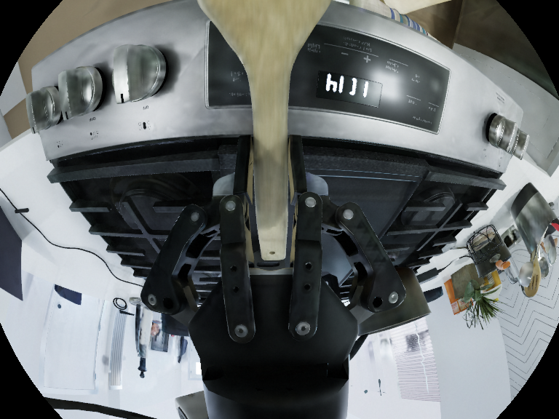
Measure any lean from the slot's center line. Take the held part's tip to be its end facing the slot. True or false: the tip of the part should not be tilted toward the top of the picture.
False
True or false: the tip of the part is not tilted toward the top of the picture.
True
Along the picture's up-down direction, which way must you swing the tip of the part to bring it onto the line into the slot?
Upward
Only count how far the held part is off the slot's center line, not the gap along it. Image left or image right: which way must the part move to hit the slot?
Image left
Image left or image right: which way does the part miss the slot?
Image right
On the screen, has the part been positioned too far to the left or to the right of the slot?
It has been positioned too far to the right.
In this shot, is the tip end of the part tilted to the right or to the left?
It's tilted to the right.
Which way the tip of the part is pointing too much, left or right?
It points too much to the right.
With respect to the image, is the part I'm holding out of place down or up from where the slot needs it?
up
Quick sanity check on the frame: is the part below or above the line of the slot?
Above
